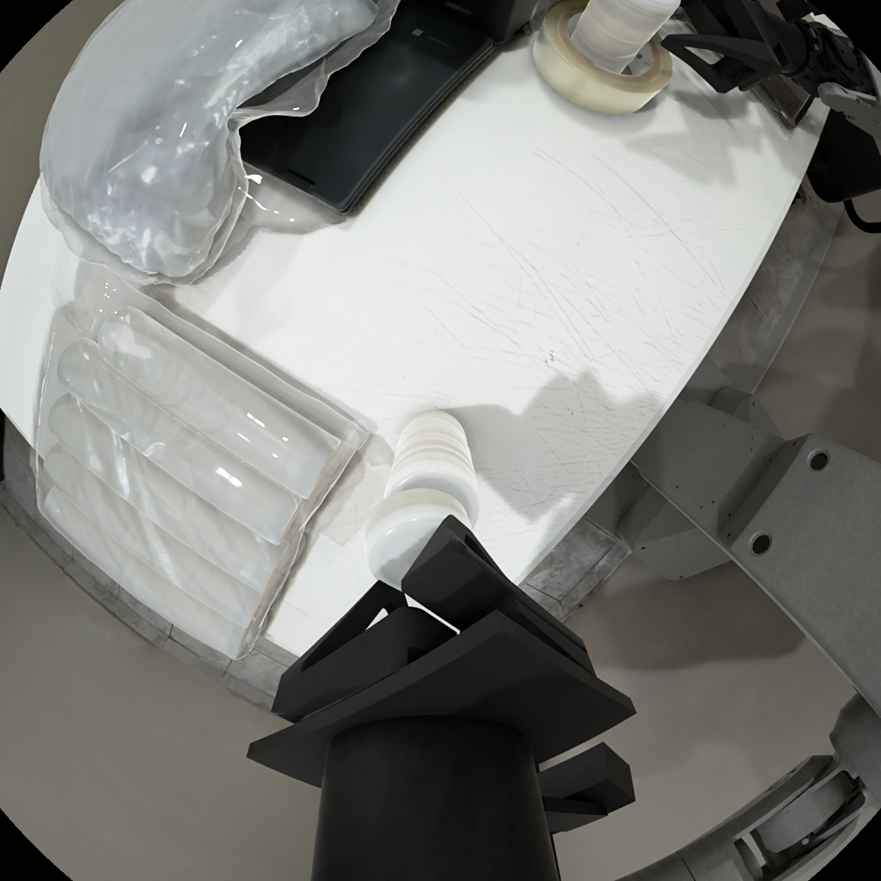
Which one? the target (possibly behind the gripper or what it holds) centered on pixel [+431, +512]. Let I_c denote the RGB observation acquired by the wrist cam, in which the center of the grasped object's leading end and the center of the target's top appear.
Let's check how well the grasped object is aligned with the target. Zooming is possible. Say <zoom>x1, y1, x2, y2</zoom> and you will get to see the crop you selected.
<zoom>320, 400, 550, 630</zoom>
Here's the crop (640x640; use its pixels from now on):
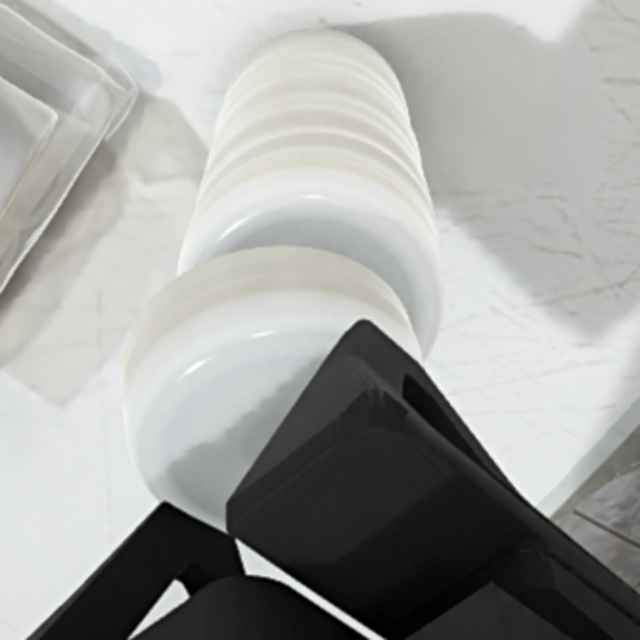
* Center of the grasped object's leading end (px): (268, 366)
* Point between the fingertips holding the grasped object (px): (287, 435)
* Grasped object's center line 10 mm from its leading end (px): (276, 403)
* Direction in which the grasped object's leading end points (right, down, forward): [-0.19, -0.47, 0.86]
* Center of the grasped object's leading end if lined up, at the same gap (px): (309, 347)
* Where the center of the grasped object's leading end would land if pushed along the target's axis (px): (271, 332)

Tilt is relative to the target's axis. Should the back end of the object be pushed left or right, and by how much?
Left, 11°

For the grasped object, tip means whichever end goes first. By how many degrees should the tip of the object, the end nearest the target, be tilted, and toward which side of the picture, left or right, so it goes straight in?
11° to the right

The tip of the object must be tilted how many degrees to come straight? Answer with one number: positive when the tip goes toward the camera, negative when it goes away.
-10°

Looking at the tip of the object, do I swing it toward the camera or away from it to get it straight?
Away

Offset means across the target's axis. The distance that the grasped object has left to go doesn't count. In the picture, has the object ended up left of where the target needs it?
Yes

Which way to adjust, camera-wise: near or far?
Near.

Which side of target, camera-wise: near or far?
Far.
